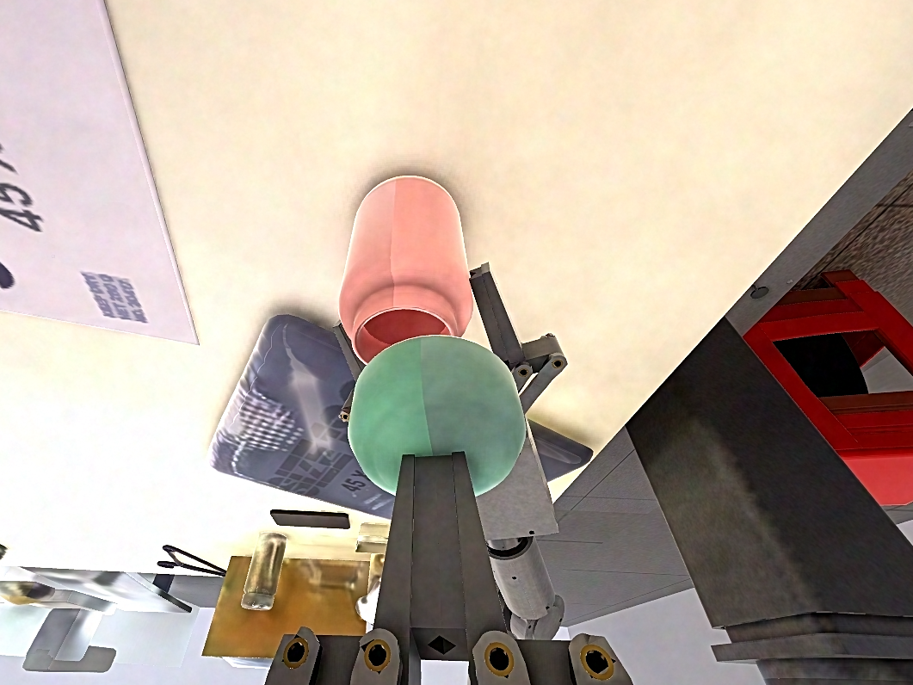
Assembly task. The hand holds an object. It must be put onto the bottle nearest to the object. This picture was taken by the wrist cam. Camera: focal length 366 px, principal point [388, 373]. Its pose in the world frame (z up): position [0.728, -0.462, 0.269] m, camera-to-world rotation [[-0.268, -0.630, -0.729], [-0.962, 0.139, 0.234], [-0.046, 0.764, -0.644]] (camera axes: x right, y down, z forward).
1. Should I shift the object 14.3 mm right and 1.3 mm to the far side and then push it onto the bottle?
Not yet. That move goes the wrong way. Tilt the object's tail end 15° to the far side, pivoting on its leading end. Move the object 14.3 mm left and 1.3 mm to the far side. Then slide it straight on.

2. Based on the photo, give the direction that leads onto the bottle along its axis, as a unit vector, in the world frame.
[0.00, 0.00, -1.00]

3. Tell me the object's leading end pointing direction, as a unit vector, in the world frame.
[-0.25, 0.04, -0.97]

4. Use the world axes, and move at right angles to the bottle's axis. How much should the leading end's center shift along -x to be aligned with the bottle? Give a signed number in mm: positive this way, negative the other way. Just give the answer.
-1.7

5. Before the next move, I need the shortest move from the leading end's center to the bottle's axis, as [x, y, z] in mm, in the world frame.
[1.7, 14.3, 0.0]

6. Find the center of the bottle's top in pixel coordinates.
[404, 344]

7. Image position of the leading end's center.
[433, 399]

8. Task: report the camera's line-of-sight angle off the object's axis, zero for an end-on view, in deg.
39°

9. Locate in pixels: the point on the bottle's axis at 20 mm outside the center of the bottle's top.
[403, 372]

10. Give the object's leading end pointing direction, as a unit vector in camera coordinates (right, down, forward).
[0.08, -0.57, 0.82]

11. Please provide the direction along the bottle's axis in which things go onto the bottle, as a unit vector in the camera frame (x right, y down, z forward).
[0.05, -0.76, 0.64]

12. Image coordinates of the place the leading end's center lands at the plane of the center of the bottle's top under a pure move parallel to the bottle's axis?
[430, 342]

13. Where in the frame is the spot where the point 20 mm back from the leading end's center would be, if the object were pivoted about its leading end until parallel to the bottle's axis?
[434, 437]
